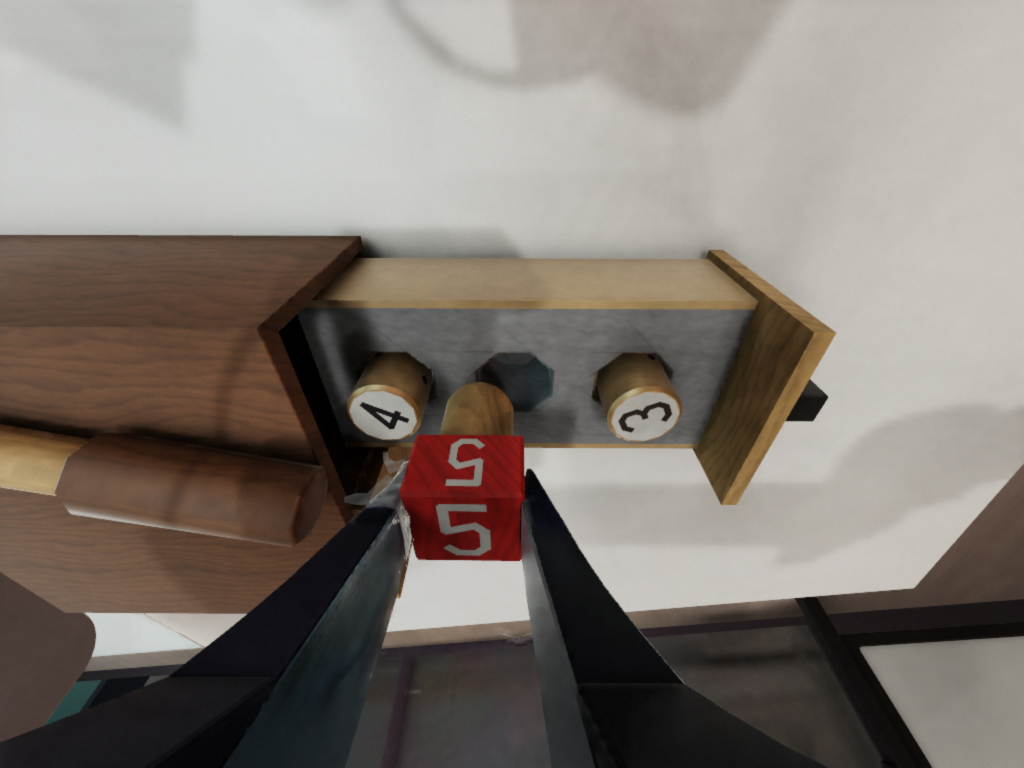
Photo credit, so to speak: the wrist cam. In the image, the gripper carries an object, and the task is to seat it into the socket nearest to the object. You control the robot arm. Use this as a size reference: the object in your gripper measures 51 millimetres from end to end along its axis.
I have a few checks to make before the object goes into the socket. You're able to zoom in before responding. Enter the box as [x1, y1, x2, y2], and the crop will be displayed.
[300, 300, 610, 610]
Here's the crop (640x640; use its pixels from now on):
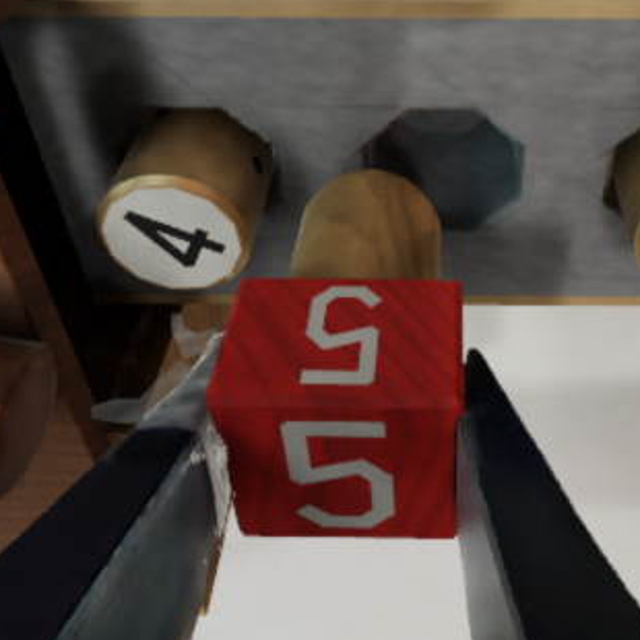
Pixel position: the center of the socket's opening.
(443, 175)
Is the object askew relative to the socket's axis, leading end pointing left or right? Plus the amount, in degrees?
0°
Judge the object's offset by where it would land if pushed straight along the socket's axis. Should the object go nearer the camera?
Yes
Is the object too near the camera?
No
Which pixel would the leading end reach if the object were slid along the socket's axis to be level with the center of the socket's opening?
(375, 190)
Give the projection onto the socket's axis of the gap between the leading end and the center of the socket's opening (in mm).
7.4
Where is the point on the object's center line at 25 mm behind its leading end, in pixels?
(360, 322)
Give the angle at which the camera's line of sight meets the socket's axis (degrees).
37
